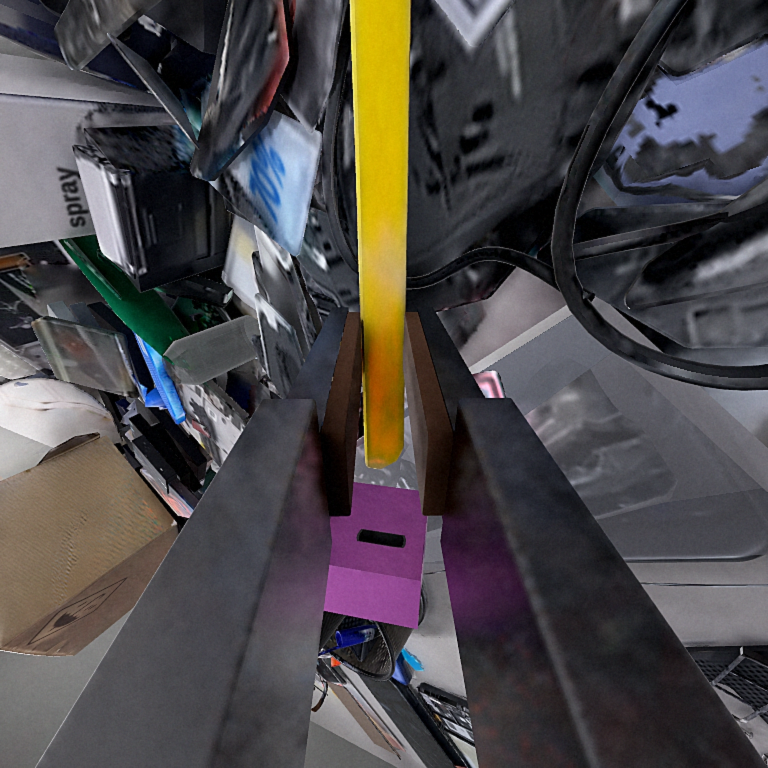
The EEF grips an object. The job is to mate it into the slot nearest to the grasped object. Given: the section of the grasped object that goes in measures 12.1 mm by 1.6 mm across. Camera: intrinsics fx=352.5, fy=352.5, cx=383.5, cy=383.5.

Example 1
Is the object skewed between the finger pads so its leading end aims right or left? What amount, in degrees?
0 degrees
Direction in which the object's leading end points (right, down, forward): [0.01, 0.86, 0.51]
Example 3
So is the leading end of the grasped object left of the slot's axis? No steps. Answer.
No
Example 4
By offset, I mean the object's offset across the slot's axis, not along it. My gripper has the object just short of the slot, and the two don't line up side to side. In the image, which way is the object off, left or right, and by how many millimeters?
Right, 1.6 mm
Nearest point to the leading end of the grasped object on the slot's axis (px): [378, 477]
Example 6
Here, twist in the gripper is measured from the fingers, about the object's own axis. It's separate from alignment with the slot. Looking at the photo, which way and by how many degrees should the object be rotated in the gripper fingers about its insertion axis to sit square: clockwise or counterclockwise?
clockwise, 23°
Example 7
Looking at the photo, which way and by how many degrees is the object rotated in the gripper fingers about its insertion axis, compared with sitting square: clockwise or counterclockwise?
counterclockwise, 23°
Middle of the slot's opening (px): [381, 538]
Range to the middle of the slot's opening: 12.7 cm
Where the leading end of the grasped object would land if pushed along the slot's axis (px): [385, 528]
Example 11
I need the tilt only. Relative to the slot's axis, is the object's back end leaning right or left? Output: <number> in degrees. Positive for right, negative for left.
1
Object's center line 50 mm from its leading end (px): [382, 302]
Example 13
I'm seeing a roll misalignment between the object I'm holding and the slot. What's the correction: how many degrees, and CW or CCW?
34° CW
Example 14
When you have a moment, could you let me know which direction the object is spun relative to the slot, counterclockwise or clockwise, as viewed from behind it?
Counterclockwise
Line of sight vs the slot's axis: 34 degrees
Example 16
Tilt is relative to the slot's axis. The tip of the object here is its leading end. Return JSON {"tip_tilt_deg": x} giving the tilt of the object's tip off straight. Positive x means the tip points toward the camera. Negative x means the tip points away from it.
{"tip_tilt_deg": 2}
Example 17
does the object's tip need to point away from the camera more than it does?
yes
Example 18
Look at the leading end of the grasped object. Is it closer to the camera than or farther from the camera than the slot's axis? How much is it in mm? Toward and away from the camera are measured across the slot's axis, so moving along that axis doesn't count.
Farther, 3.8 mm
